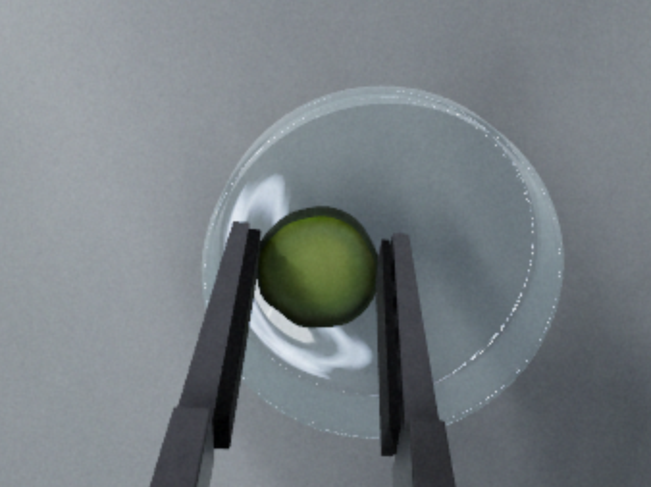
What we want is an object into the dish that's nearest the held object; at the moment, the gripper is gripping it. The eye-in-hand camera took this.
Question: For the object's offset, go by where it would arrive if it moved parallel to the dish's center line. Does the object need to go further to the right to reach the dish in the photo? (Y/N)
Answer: Y
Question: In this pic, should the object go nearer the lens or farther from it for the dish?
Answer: Farther
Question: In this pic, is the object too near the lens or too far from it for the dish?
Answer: Too near
